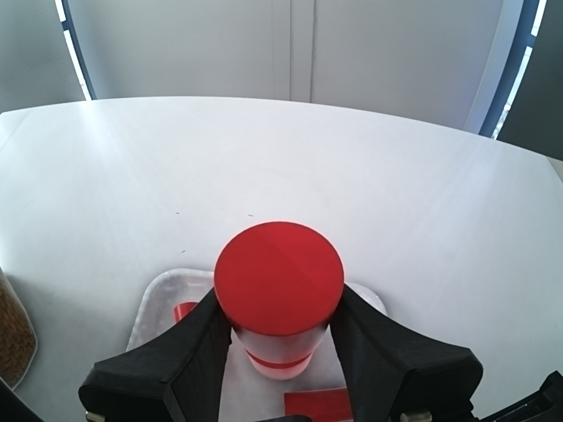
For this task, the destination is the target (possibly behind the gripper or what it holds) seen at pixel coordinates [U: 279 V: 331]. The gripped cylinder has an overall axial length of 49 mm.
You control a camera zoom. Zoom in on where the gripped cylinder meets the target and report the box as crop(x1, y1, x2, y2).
crop(200, 240, 360, 400)
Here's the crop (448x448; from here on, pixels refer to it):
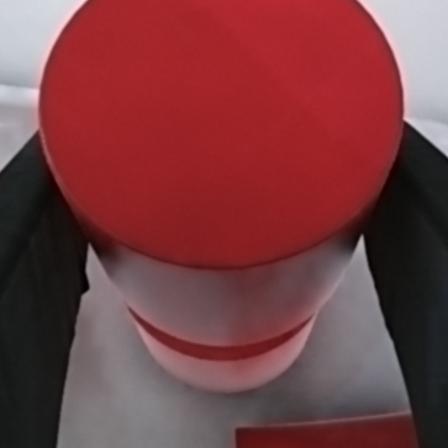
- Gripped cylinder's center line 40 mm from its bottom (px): (221, 122)

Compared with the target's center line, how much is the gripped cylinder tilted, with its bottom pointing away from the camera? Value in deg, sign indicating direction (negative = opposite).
1
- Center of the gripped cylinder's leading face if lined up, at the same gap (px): (220, 208)
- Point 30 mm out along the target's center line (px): (220, 204)
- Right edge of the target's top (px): (332, 250)
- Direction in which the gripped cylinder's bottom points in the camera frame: [0.01, 0.65, 0.76]
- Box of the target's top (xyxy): [115, 158, 331, 359]

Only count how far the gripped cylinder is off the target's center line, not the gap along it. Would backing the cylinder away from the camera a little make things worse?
No
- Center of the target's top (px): (222, 256)
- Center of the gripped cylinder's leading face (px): (225, 222)
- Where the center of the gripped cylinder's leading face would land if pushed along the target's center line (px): (227, 267)
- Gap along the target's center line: 28.3 mm

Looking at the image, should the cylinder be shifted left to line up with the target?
Yes

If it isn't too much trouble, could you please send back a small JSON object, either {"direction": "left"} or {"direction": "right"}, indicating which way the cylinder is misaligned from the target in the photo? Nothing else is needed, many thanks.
{"direction": "right"}
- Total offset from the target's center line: 2.7 mm
